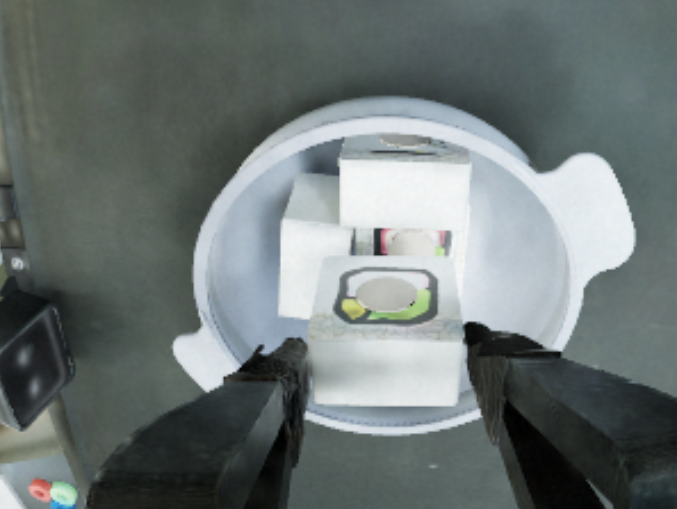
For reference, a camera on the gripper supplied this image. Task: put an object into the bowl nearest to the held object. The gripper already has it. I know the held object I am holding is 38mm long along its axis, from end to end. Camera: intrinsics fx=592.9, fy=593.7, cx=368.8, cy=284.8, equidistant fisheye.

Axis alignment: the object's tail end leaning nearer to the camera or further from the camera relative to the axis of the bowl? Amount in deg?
nearer, 0.7°
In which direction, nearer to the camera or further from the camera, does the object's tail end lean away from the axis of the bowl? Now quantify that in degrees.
nearer, 0.7°
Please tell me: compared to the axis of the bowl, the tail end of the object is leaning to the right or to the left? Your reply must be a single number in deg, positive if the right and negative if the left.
-0.4
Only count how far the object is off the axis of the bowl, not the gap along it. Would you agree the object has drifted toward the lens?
Yes
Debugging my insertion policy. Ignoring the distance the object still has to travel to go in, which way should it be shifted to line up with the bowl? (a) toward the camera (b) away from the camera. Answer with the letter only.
b
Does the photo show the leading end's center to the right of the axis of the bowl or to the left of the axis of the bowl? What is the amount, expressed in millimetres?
left, 0.2 mm
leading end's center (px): (388, 287)
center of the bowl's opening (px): (388, 305)
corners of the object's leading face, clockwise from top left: (323, 255), (453, 256), (449, 317), (327, 315)
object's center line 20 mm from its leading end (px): (386, 329)
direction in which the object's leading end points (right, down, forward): [0.04, -0.56, 0.83]
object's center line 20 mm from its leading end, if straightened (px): (387, 330)
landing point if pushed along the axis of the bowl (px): (388, 284)
